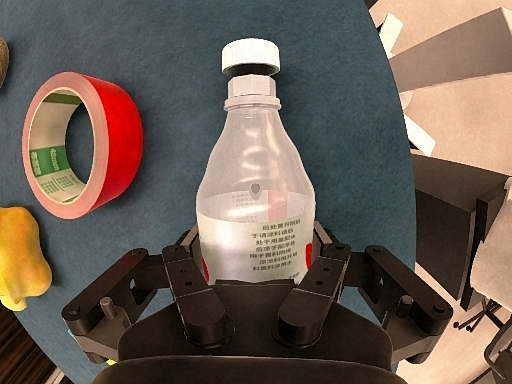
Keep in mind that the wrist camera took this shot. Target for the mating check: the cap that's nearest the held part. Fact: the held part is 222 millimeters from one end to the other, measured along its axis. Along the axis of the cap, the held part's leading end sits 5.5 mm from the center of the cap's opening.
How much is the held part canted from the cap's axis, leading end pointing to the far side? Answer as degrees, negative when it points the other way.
+2
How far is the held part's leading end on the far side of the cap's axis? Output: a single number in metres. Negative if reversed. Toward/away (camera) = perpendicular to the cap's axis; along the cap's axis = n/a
+0.0029
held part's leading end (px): (251, 81)
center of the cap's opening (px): (251, 70)
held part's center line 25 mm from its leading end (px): (252, 124)
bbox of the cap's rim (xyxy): [225, 63, 276, 77]
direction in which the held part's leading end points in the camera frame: [-0.03, -0.98, -0.21]
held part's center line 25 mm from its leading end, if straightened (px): (253, 124)
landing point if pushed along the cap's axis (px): (251, 72)
